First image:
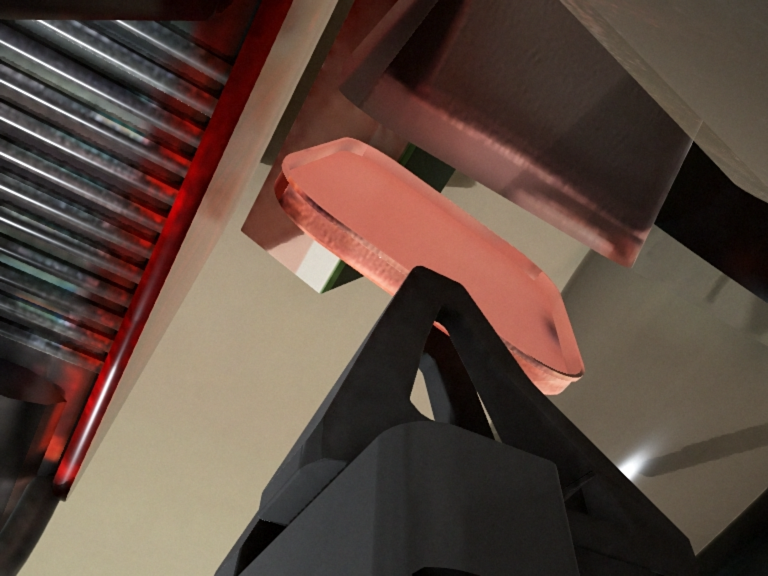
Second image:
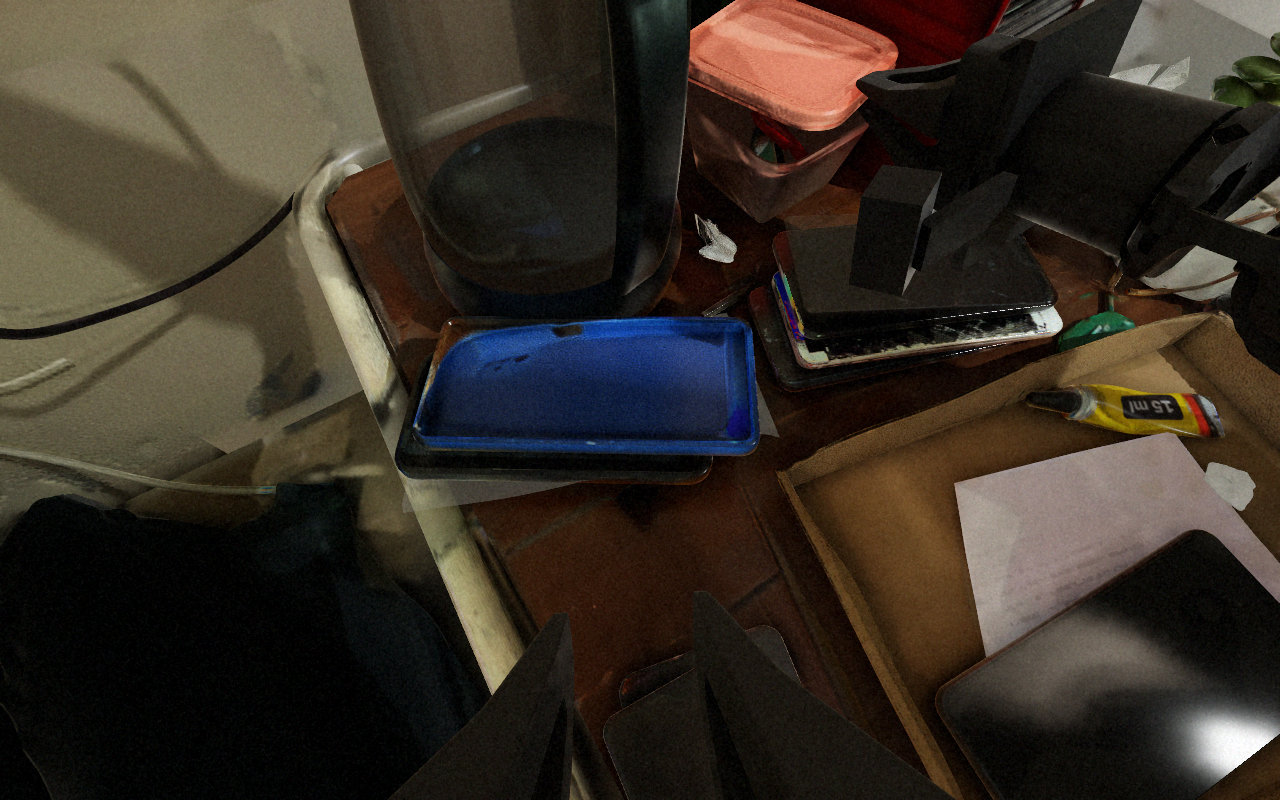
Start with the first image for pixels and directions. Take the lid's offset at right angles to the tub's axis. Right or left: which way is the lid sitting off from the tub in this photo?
right
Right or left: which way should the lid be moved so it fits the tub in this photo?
left
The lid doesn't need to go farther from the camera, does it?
Yes, it does.
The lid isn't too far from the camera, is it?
No, it isn't.
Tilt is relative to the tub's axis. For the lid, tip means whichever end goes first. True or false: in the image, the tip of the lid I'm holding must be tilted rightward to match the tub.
False
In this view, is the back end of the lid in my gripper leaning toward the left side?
Yes
